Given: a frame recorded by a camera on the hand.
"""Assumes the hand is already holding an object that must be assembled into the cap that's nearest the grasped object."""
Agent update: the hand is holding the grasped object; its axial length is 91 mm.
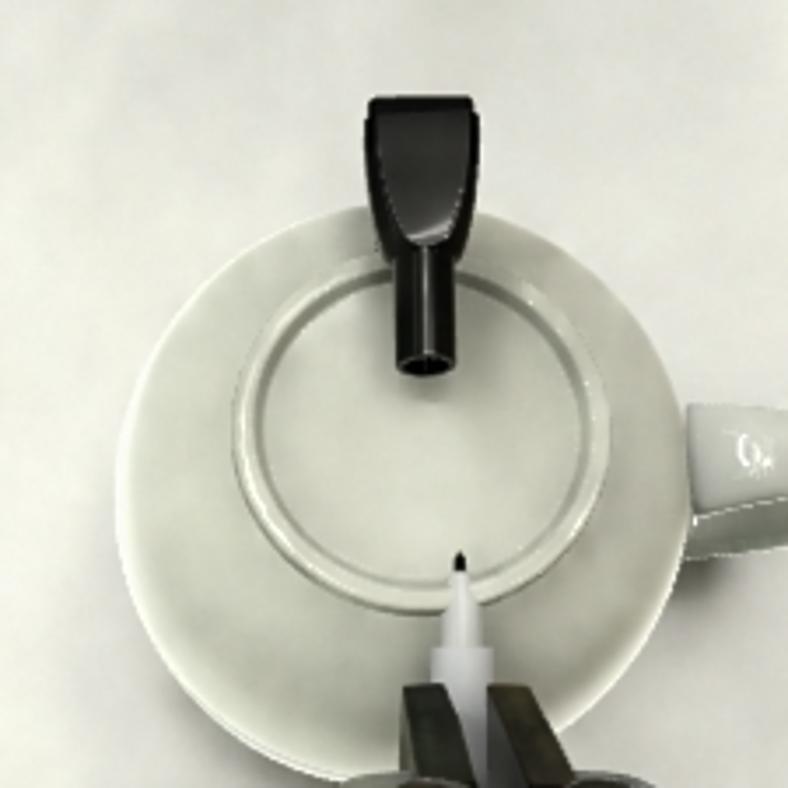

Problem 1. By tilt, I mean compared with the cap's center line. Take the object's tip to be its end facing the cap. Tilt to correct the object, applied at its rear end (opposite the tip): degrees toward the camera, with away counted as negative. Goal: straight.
6°
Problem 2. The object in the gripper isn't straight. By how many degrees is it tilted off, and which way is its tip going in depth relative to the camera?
6°, tip toward the camera
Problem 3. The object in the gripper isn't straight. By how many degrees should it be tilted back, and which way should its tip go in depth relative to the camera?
6°, tip away from the camera
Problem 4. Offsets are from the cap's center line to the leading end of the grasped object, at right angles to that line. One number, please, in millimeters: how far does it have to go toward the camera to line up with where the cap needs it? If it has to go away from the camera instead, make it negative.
+7.4 mm
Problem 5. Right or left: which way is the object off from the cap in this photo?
It's off to the right.
